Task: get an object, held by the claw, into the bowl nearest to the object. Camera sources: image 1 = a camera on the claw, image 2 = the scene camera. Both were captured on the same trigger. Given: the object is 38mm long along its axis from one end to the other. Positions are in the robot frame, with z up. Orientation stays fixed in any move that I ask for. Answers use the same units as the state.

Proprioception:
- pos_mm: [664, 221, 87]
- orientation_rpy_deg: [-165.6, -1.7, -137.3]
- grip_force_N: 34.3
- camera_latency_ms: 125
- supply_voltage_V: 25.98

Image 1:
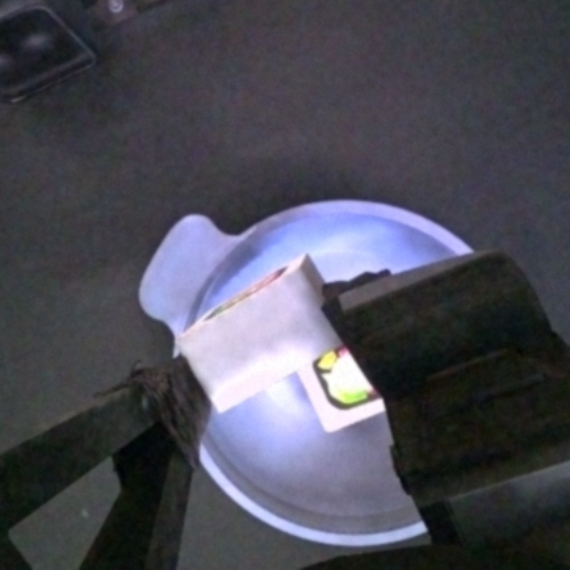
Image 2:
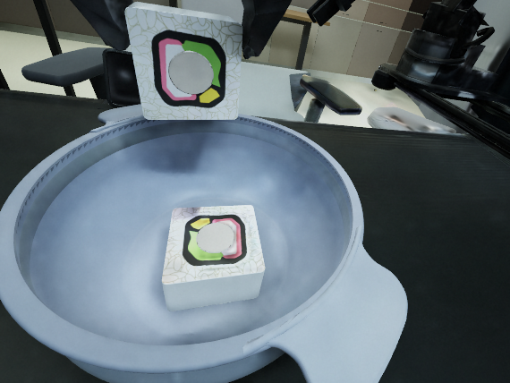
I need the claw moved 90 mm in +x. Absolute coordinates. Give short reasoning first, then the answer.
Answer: Now at [664, 221, 87]
Move by [90, 0, 0]
x: 664 + 90 = 754
y: 221 + 0 = 221
z: 87 + 0 = 87
Answer: [754, 221, 87]
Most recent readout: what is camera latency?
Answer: 125 ms
